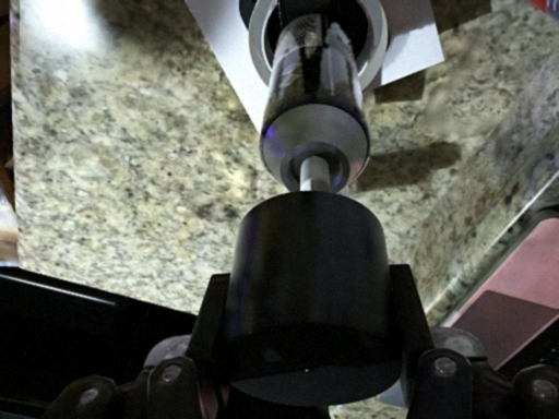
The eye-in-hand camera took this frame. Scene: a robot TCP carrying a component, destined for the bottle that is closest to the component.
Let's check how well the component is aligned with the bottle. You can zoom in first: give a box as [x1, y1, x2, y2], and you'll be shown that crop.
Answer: [210, 110, 430, 330]
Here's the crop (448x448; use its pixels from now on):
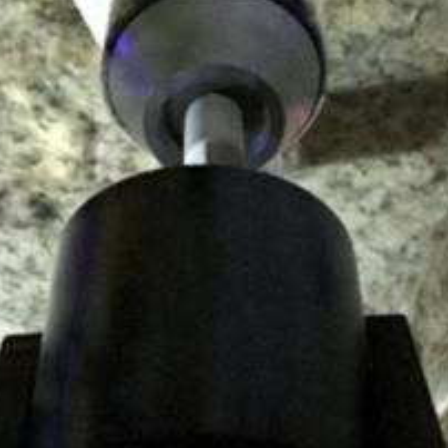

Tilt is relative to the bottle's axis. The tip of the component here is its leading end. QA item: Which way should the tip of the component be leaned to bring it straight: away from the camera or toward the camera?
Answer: The tip should be leaned 7° away from the camera.
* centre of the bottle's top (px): (213, 165)
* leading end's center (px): (203, 272)
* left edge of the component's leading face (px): (55, 272)
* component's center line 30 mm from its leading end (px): (203, 427)
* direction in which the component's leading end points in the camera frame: [0.05, -0.71, 0.70]
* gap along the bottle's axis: 31.2 mm
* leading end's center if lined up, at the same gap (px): (214, 274)
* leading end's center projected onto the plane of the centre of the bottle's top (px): (204, 164)
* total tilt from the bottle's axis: 7°
